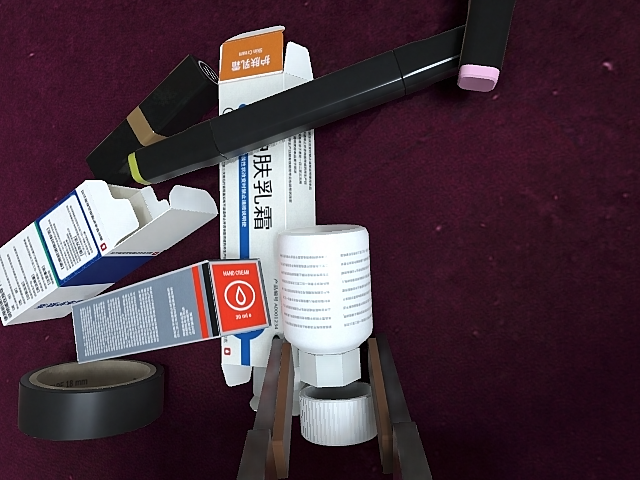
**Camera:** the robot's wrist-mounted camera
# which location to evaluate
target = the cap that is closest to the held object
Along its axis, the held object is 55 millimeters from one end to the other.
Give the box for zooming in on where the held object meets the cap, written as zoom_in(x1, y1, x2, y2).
zoom_in(240, 190, 490, 440)
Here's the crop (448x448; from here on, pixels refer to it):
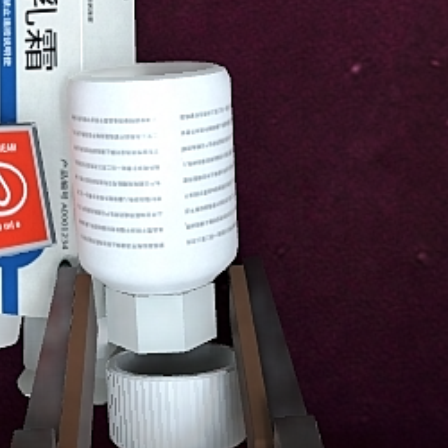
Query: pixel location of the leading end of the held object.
(162,330)
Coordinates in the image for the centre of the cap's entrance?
(176,358)
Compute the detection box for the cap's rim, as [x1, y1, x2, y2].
[114, 343, 236, 376]
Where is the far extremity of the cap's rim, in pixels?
(174,343)
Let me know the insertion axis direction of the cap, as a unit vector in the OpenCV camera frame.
[0.06, 1.00, -0.05]
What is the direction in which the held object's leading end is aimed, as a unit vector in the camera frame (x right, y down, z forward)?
[0.06, 0.99, 0.11]
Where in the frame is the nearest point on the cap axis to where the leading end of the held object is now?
(174,332)
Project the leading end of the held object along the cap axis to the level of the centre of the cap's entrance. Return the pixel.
(164,356)
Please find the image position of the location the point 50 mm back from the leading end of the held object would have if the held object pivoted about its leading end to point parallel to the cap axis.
(148,93)
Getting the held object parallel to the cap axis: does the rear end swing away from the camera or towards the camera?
away
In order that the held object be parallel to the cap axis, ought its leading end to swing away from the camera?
no
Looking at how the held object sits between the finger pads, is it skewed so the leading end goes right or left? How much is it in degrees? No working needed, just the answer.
0 degrees
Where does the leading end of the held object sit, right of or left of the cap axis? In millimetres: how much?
left, 2.5 mm
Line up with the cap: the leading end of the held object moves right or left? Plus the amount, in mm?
right, 2.5 mm
